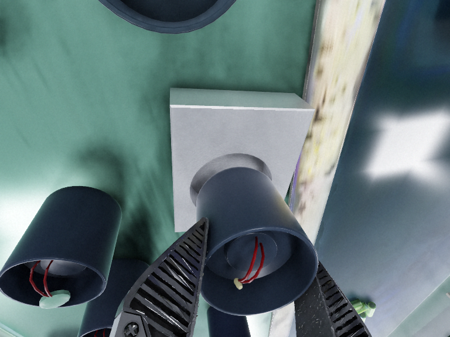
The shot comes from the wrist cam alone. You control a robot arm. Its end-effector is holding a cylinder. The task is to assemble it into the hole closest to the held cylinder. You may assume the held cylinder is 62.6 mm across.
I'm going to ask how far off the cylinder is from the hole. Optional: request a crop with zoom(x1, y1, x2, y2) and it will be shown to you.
zoom(120, 127, 330, 337)
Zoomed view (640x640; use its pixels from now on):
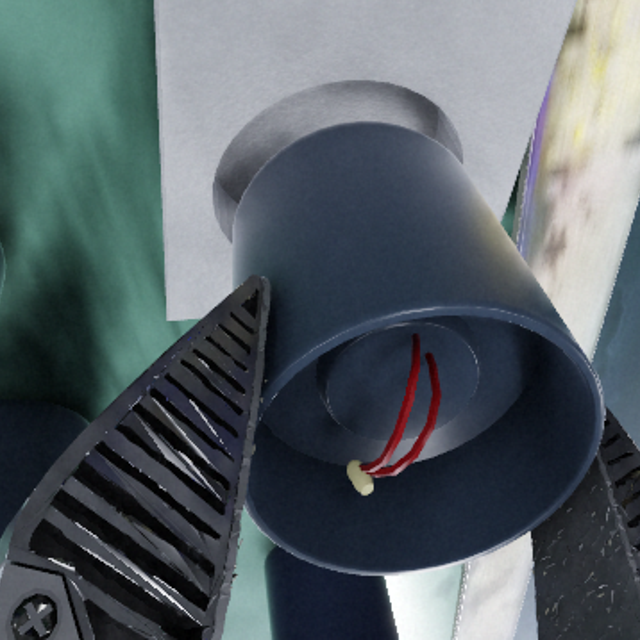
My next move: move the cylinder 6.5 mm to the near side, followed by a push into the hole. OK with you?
No. Swing the cylinder's rear end 12° to the far side, pivoting on its leading end. Then make that move, and slide it straight in.
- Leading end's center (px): (356, 229)
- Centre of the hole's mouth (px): (340, 187)
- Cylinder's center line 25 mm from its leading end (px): (374, 291)
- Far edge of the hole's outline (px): (366, 267)
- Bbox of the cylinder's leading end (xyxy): [234, 118, 474, 324]
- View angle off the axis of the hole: 43°
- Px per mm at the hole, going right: 3.9
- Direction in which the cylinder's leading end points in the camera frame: [-0.12, -0.42, 0.90]
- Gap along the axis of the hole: 9.5 mm
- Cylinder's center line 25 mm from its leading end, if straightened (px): (380, 306)
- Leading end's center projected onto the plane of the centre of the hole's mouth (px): (348, 204)
